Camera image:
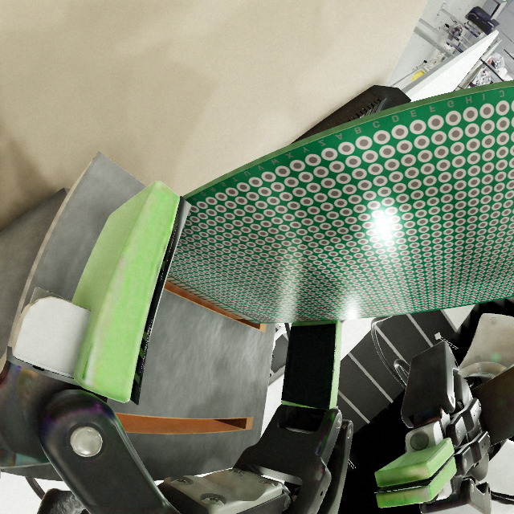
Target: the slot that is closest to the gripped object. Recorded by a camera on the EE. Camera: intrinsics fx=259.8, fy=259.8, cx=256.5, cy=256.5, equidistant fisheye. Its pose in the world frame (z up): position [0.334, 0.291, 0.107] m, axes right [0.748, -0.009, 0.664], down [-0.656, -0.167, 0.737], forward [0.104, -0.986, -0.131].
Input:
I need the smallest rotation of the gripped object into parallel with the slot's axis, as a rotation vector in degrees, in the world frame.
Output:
[1, 0, -1]
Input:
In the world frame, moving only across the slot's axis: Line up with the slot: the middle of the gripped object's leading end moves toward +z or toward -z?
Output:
+z
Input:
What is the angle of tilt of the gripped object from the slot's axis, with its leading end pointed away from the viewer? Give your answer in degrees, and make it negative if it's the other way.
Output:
+2
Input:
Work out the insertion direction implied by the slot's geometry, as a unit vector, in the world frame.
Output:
[-0.65, -0.58, -0.49]
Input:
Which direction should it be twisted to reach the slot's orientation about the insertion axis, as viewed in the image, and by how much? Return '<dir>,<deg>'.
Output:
counterclockwise,2
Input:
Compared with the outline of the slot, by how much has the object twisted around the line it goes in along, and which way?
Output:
Clockwise, 2°.
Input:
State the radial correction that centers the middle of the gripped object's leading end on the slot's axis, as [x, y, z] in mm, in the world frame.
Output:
[1.5, -5.0, 3.9]
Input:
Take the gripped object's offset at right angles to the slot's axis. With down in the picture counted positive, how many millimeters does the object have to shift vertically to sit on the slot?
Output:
3 mm
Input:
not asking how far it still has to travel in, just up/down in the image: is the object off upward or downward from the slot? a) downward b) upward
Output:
b
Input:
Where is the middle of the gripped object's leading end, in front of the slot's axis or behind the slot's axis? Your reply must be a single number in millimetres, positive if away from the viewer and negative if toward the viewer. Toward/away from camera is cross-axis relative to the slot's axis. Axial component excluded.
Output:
-6
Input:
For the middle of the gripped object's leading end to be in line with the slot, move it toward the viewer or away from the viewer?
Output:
away
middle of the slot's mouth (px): (203, 298)
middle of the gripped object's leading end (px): (194, 292)
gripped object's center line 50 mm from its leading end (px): (310, 278)
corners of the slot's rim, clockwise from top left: (117, 244), (261, 318), (259, 329), (110, 261)
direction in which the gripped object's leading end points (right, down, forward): [-0.79, 0.17, 0.59]
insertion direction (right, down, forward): [-0.81, 0.16, 0.57]
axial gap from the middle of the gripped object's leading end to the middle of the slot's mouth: 2 mm
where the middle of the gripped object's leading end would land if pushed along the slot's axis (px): (191, 292)
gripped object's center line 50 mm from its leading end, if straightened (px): (312, 278)
